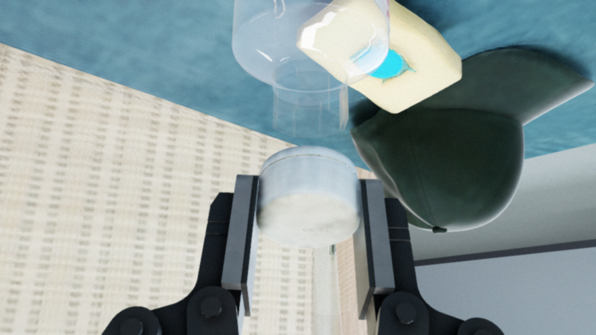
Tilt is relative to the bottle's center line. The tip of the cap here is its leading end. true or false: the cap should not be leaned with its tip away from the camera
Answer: true
